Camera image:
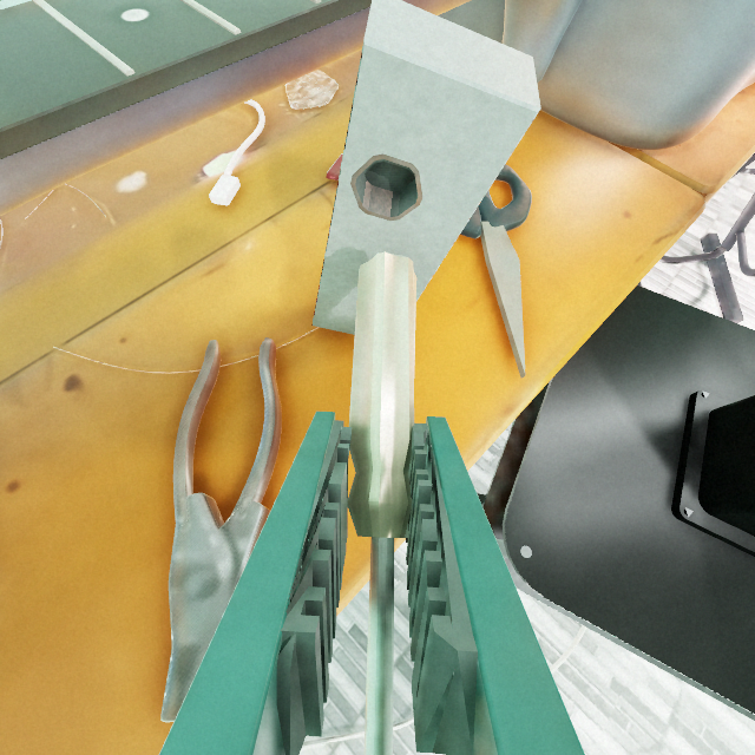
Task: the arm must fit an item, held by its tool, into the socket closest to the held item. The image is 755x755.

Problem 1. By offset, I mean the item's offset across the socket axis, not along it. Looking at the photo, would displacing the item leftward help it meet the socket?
Yes

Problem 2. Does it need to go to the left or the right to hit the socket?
left

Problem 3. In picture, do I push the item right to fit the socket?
No

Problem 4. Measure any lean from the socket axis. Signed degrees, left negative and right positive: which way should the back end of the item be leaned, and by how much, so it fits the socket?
-3°

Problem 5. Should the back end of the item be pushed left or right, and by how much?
Left, 3°

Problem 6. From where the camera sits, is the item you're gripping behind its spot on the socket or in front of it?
Behind

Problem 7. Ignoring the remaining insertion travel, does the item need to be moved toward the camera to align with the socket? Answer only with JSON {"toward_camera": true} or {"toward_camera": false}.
{"toward_camera": true}
